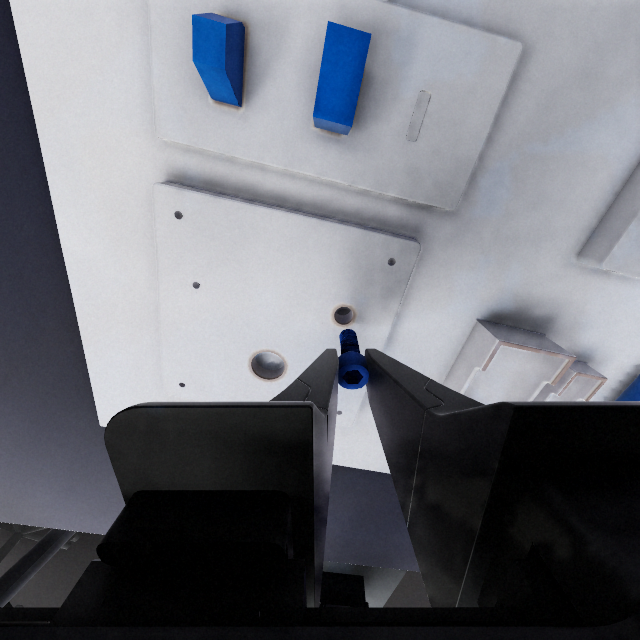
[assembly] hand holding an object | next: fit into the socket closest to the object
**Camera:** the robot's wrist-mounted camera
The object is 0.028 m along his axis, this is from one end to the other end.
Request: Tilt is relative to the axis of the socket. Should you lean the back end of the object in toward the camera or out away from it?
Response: toward
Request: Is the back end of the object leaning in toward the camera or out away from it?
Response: away
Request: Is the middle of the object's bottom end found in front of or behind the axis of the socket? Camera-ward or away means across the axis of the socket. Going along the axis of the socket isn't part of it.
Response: Behind
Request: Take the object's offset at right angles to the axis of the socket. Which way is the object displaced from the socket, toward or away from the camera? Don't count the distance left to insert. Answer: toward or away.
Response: away
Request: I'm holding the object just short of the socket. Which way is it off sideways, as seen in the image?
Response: Right.
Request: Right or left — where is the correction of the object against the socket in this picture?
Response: Left
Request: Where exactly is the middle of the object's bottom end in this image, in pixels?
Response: x=347, y=335
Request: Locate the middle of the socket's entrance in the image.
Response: x=343, y=315
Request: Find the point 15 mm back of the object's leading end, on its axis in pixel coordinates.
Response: x=350, y=355
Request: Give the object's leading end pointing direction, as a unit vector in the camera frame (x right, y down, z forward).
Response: [0.02, -0.50, 0.87]
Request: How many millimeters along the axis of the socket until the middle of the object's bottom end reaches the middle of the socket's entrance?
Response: 8.1 mm
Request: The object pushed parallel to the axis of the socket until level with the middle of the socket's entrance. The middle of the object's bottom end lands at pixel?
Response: x=346, y=327
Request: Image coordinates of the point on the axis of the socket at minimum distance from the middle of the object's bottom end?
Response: x=344, y=323
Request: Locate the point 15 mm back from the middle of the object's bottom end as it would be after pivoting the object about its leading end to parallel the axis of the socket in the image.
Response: x=350, y=354
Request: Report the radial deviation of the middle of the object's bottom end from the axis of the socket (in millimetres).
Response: 6.3
